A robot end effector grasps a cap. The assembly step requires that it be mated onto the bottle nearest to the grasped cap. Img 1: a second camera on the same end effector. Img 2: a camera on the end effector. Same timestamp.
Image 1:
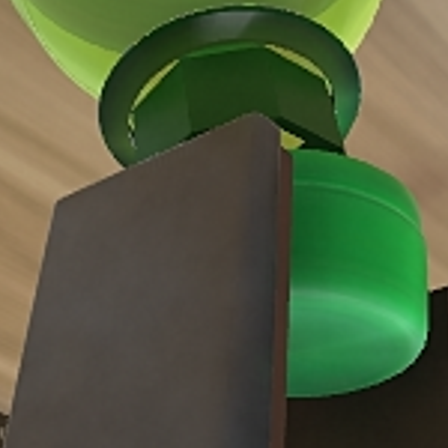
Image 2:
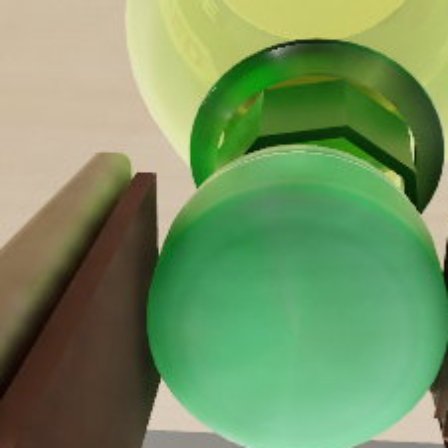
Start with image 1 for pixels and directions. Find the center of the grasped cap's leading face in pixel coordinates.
[286, 223]
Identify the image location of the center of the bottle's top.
[245, 194]
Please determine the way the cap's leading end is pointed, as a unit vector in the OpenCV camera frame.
[0.04, -0.84, 0.54]
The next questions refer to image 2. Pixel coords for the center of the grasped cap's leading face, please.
[298, 270]
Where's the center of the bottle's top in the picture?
[317, 220]
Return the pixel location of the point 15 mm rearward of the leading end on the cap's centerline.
[297, 336]
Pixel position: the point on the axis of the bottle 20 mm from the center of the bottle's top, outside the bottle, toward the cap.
[318, 337]
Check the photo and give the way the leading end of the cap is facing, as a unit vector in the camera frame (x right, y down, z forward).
[0.03, -0.39, 0.92]
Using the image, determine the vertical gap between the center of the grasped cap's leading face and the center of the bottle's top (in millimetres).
5.3 mm
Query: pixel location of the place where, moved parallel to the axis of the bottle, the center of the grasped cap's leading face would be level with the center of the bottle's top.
[299, 243]
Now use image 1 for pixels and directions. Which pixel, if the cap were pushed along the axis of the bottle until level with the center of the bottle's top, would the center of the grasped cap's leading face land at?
[279, 187]
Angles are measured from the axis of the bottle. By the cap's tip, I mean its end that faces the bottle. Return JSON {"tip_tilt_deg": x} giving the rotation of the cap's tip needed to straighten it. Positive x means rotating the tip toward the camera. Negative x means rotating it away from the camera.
{"tip_tilt_deg": -7}
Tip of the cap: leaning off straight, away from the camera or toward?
Toward
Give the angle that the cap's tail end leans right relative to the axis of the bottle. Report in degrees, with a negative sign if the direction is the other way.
-11
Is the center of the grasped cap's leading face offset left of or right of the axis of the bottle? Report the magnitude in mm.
Right, 3.8 mm
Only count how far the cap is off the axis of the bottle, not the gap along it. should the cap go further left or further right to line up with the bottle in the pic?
further left
